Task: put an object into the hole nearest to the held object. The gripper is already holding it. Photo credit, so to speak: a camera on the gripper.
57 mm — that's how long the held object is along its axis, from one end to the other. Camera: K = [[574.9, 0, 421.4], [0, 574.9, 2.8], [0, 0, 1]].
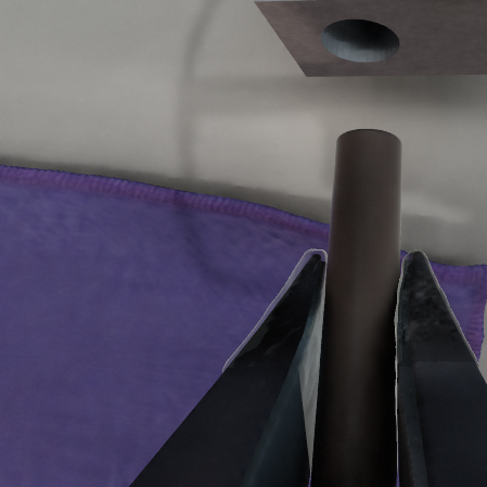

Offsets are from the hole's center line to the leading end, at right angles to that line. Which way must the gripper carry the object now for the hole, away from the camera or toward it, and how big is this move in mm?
Toward the camera, 3 mm.

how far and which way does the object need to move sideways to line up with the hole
3 mm left

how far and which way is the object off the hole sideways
3 mm right
